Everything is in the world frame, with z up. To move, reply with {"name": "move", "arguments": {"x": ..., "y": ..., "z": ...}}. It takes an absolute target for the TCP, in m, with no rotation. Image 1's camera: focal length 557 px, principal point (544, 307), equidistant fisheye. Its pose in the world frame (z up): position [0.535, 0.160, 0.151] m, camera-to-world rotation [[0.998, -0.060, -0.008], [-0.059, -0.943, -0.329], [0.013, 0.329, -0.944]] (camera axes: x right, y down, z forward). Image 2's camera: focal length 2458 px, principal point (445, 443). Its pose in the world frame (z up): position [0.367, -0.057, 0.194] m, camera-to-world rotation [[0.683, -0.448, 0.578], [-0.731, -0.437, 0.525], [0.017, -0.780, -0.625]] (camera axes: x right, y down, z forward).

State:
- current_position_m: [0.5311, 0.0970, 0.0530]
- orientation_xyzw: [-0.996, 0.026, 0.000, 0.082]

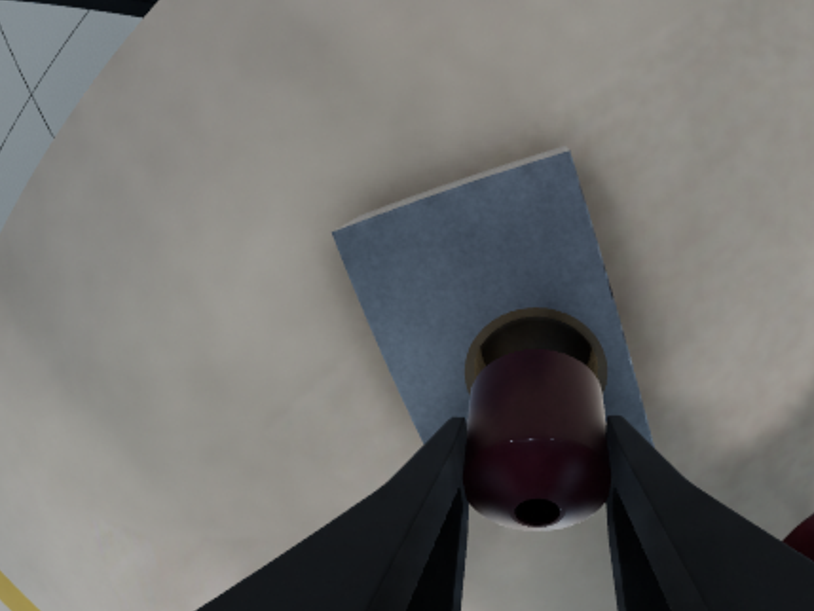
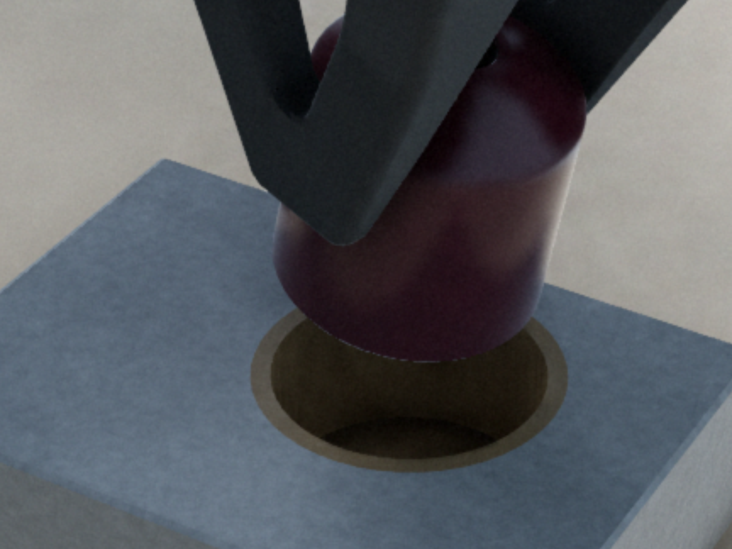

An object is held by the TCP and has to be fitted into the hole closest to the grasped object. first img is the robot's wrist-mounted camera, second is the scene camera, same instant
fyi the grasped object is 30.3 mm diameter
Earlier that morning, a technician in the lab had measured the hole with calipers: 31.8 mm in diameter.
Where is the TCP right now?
[0.5311, 0.0970, 0.0530]
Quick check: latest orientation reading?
[-0.996, 0.026, 0.000, 0.082]
